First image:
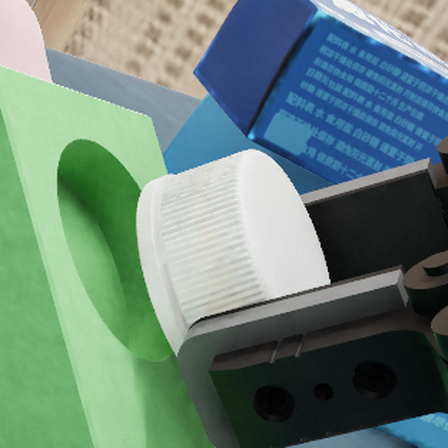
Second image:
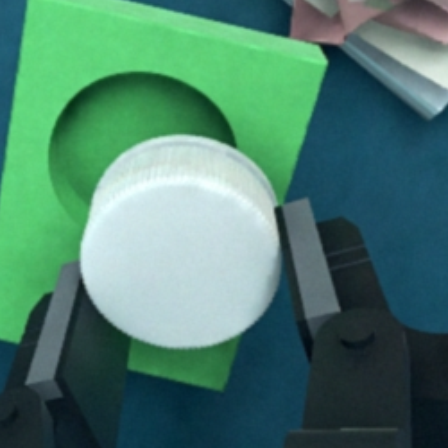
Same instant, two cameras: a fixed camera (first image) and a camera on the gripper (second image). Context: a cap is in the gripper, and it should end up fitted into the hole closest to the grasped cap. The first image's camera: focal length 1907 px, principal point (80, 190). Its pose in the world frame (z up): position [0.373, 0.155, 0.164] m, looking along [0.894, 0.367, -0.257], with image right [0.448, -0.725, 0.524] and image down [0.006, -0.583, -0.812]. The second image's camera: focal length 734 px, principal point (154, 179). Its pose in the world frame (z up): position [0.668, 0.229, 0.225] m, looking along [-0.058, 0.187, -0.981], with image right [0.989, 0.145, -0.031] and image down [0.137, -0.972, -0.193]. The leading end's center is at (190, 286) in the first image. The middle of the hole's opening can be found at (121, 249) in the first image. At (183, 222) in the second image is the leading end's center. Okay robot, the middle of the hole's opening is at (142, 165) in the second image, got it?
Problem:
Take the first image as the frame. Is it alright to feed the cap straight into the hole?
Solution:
No. Swing the cap's rear end 2° toward the top of the picture, pivoting on its leading end. Move the cap 10 mm toward the top of the picture and 9 mm nearer to the camera. Then push it straight in.
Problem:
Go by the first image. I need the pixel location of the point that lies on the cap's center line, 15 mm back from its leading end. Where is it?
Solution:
(271, 259)
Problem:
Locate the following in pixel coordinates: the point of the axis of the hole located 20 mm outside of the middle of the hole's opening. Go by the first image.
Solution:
(227, 206)
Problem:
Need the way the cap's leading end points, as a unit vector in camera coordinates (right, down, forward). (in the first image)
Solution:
[-0.86, 0.32, 0.39]
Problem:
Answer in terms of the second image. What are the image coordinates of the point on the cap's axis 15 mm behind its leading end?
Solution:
(180, 260)
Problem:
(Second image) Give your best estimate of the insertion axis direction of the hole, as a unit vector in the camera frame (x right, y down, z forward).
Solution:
[0.09, -0.38, 0.92]
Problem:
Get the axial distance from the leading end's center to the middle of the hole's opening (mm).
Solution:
6 mm
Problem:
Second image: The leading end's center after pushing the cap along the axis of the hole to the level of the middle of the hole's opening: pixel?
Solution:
(185, 210)
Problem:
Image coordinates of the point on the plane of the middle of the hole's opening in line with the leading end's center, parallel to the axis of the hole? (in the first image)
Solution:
(161, 297)
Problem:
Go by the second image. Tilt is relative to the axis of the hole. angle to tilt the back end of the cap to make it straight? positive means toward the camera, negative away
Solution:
+2°
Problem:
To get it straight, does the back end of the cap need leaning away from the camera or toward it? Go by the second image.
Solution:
Toward the camera
